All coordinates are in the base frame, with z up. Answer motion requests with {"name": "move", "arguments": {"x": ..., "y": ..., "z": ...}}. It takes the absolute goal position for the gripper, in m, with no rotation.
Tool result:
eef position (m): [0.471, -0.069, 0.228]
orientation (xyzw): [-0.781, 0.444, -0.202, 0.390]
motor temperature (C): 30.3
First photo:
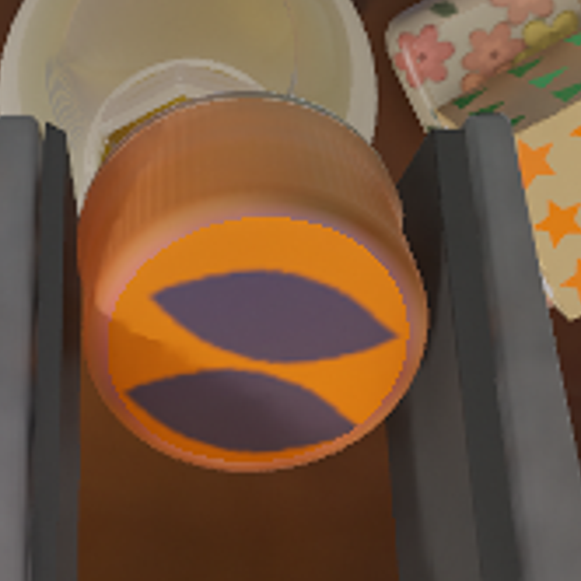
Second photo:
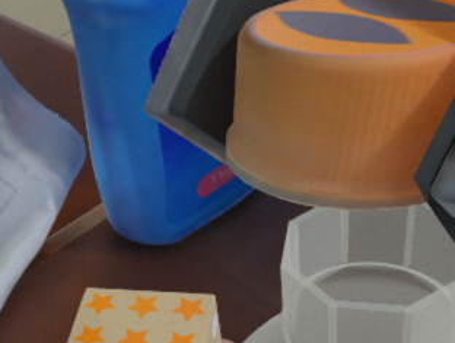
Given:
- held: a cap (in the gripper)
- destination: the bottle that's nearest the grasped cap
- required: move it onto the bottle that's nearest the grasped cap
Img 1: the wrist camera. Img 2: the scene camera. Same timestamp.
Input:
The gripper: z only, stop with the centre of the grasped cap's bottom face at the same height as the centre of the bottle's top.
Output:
{"name": "move", "arguments": {"x": 0.471, "y": -0.069, "z": 0.211}}
